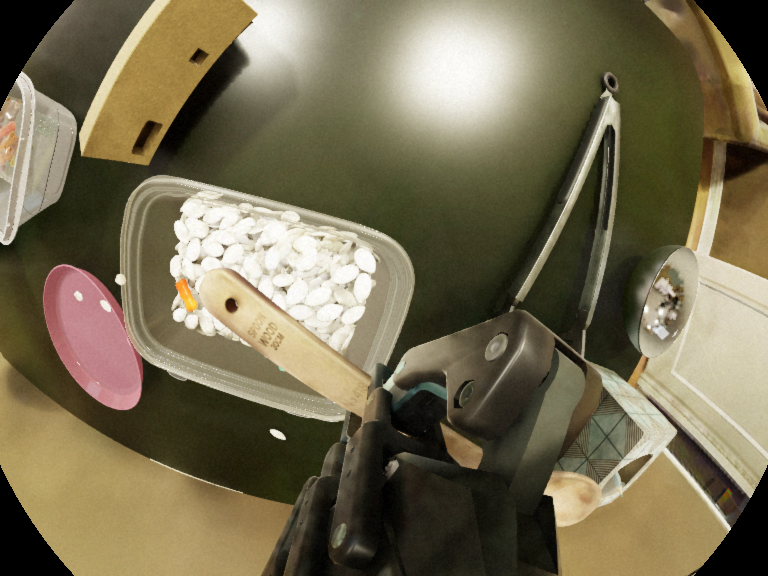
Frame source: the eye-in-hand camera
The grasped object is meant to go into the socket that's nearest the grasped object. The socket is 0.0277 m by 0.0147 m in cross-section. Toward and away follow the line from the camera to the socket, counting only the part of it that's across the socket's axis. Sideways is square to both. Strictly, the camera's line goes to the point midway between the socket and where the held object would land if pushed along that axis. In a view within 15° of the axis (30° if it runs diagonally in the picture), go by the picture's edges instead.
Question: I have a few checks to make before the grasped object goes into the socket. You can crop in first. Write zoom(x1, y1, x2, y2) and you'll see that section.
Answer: zoom(30, 20, 440, 430)
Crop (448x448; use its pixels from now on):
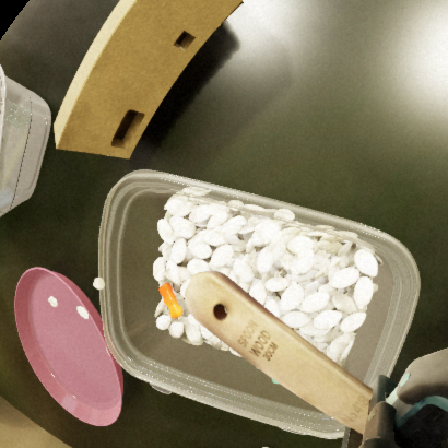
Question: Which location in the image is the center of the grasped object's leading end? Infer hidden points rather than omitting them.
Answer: (192, 282)
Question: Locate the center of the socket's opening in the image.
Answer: (127, 129)
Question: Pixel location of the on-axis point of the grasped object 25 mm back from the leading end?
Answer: (233, 316)
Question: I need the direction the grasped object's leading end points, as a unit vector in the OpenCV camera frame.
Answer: [-0.81, -0.58, -0.06]
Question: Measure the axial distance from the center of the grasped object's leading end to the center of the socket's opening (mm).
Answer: 125.3
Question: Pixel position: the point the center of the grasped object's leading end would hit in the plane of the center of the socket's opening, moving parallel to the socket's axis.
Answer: (117, 132)
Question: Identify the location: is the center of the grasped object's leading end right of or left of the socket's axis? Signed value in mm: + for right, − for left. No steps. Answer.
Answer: -6.4
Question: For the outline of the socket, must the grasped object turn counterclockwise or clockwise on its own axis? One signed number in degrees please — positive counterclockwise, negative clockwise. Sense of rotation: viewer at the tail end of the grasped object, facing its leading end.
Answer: 9.1
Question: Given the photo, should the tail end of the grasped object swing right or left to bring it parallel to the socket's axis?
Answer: left
